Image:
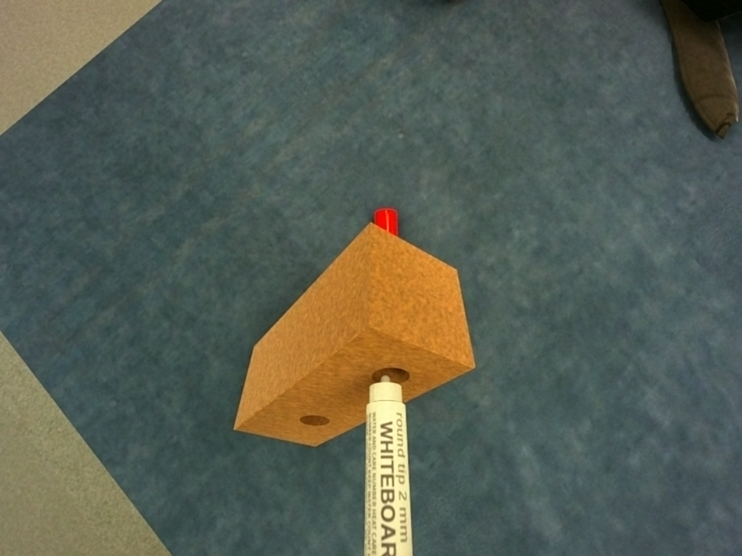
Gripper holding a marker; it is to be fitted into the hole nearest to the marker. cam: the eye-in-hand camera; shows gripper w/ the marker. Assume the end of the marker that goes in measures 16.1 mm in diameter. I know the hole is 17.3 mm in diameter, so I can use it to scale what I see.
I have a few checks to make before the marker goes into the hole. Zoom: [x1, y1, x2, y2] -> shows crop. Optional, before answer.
[260, 336, 480, 556]
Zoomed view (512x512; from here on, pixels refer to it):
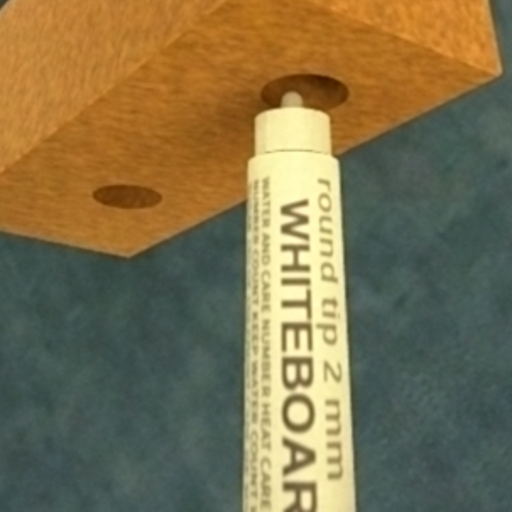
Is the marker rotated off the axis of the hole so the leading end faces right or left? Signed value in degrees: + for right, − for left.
0
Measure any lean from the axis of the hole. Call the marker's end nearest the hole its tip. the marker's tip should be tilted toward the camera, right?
no
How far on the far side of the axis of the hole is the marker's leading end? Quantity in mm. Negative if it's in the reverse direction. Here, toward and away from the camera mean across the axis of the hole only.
-6.6
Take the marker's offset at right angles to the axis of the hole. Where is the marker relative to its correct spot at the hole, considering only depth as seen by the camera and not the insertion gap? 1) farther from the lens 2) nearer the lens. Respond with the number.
2
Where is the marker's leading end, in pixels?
(291, 92)
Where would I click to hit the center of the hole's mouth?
(304, 94)
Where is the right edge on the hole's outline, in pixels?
(349, 93)
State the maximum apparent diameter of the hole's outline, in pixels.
89
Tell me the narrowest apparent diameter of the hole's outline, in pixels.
39
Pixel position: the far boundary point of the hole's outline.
(304, 113)
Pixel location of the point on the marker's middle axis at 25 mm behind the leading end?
(294, 236)
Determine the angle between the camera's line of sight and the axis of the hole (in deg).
64
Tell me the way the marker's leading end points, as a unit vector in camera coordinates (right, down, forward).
[0.00, -0.83, 0.56]
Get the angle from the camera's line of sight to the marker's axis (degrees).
71
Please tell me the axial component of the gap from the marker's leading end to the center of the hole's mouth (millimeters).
2.8
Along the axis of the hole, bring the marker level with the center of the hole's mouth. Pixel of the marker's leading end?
(291, 78)
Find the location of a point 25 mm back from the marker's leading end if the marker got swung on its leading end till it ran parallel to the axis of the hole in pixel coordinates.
(294, 231)
